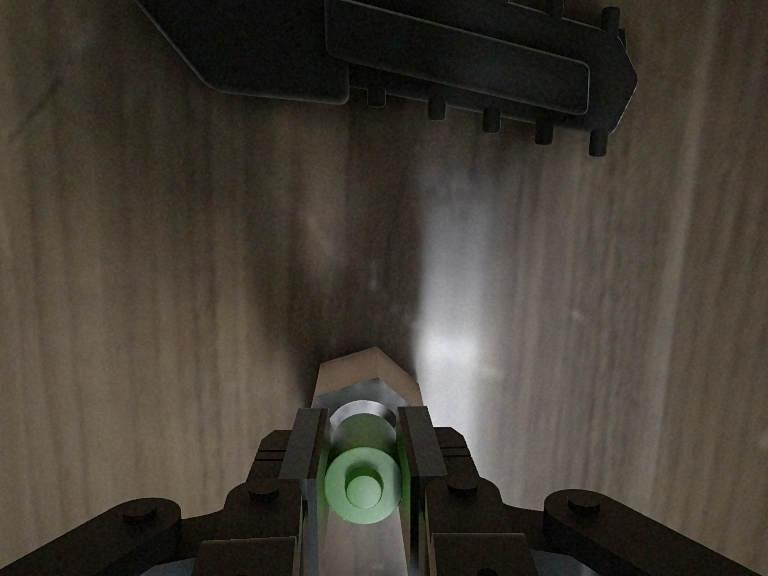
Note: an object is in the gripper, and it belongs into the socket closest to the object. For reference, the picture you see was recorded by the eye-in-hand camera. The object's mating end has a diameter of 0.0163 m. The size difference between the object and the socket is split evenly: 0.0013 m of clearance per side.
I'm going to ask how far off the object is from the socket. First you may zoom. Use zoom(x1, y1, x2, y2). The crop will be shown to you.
zoom(250, 356, 470, 576)
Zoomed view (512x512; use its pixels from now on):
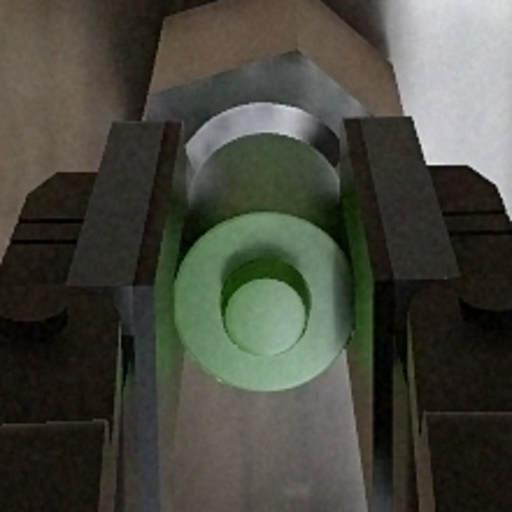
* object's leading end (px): [266, 209]
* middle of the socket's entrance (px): [264, 189]
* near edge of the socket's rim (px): [264, 102]
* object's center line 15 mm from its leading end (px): [265, 262]
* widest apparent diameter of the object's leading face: 159 px
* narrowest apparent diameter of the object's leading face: 153 px
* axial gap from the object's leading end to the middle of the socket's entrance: 3.9 mm
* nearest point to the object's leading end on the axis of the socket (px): [264, 205]
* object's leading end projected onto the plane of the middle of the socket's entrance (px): [266, 193]
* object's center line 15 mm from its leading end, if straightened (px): [265, 278]
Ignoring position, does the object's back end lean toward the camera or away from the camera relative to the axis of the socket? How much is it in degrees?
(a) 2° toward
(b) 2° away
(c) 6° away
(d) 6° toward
d
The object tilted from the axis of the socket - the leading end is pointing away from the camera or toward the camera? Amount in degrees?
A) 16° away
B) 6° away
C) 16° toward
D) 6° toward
B
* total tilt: 6°
